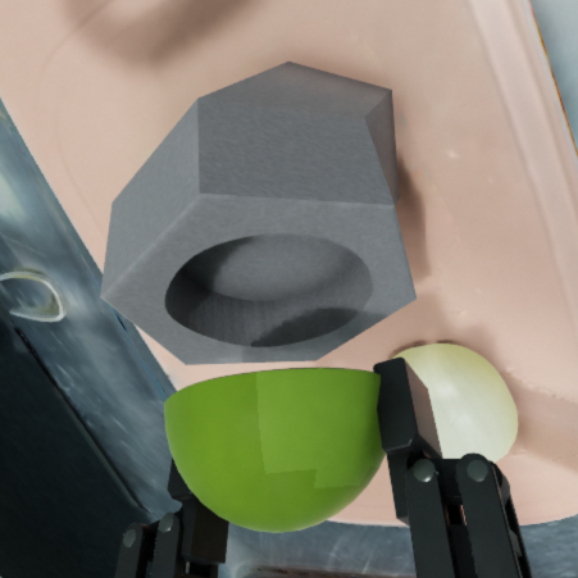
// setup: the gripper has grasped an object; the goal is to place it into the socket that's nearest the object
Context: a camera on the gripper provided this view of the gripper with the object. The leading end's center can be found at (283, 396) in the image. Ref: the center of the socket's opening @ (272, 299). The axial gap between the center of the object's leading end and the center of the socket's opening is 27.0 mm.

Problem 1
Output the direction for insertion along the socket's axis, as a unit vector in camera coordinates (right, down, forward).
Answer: [-0.16, -0.78, 0.60]
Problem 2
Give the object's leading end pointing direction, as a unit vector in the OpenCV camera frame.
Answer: [-0.10, -0.89, 0.45]
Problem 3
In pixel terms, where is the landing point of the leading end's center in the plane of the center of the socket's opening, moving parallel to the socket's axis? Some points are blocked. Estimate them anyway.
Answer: (272, 304)
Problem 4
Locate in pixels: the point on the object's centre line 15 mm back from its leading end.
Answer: (287, 461)
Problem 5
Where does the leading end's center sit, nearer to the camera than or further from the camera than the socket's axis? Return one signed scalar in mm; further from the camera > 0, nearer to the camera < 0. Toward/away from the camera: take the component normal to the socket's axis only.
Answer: 2.2
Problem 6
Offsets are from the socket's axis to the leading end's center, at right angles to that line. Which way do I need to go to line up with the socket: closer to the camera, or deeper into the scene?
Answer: Closer to the camera.
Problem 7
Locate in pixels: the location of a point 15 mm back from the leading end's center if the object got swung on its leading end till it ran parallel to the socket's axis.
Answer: (291, 459)
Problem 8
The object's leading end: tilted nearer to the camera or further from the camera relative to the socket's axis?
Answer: nearer
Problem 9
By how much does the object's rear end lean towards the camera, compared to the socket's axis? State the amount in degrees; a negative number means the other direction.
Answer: -11
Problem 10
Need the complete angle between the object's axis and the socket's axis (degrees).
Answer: 11
